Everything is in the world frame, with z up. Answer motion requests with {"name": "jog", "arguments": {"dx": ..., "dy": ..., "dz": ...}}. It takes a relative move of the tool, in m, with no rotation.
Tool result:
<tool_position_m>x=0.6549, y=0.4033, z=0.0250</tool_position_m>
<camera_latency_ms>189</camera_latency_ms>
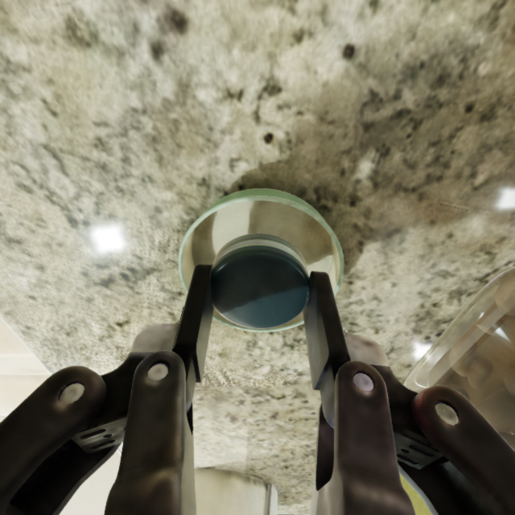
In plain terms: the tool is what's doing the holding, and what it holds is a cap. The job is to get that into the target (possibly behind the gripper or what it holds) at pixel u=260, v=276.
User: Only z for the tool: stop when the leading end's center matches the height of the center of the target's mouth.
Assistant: {"name": "jog", "arguments": {"dx": 0.0000, "dy": 0.0000, "dz": -0.0032}}
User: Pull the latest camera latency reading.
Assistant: 189 ms
